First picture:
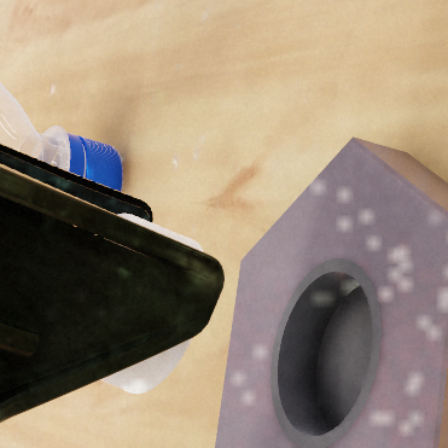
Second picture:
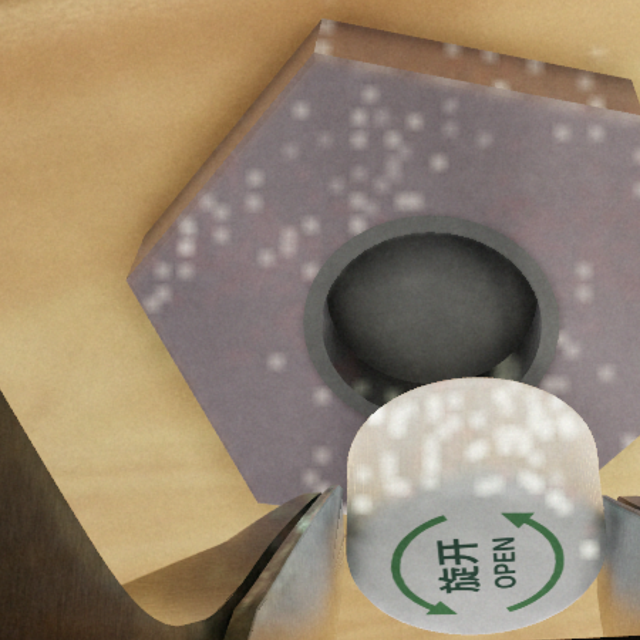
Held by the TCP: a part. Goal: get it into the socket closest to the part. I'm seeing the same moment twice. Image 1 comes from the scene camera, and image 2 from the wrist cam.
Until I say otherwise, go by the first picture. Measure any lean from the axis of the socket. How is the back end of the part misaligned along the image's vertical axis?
Tilted up
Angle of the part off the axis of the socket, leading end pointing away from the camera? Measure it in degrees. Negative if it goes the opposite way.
1
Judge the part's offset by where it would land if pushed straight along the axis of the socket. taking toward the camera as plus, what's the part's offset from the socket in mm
-5.2 mm
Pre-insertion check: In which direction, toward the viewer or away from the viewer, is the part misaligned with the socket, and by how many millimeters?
Away from the viewer, 5.2 mm
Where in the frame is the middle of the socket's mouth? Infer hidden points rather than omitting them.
(322,352)
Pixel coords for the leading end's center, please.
(160,315)
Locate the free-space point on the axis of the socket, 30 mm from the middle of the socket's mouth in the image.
(184,322)
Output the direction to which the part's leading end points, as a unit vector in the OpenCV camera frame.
[0.85, 0.37, 0.37]
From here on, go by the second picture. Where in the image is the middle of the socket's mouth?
(432,330)
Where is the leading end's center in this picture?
(473,467)
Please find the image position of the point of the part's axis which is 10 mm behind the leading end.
(476,530)
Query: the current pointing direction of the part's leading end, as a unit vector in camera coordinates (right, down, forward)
[-0.07, -0.70, 0.71]
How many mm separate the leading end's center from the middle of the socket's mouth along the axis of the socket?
32.4 mm
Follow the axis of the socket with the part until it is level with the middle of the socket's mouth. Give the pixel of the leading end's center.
(468,325)
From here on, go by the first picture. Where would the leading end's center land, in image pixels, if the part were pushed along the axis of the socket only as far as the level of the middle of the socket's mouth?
(308,348)
